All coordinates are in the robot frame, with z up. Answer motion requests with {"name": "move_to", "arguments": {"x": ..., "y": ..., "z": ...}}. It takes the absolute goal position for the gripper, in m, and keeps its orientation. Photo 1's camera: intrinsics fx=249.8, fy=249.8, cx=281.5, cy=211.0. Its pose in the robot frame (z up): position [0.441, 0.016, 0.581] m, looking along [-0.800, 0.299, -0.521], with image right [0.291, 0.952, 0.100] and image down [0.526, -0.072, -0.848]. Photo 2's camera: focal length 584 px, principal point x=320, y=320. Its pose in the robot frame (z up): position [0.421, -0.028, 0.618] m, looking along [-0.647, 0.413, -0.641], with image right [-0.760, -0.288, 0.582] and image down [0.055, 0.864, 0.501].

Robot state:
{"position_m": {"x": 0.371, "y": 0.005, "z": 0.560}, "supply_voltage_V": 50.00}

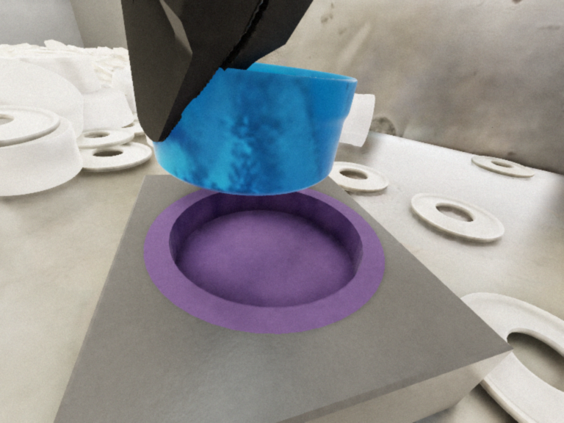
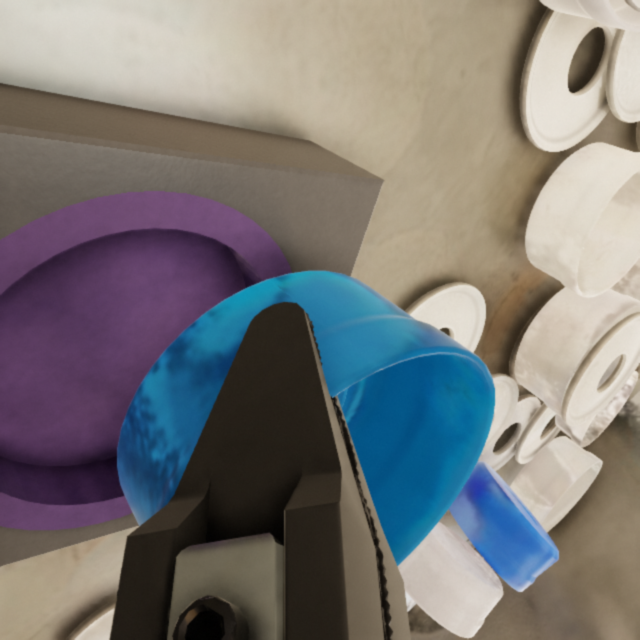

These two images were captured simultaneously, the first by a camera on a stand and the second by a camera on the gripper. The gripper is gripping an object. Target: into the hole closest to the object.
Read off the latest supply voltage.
50.00 V

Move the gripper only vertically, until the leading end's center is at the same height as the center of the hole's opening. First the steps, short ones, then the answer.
Now at {"x": 0.371, "y": 0.005, "z": 0.560}
Move by {"x": 0.000, "y": 0.000, "z": -0.018}
x: 0.371 + 0.000 = 0.371
y: 0.005 + 0.000 = 0.005
z: 0.560 - 0.018 = 0.542
So: {"name": "move_to", "arguments": {"x": 0.371, "y": 0.005, "z": 0.542}}
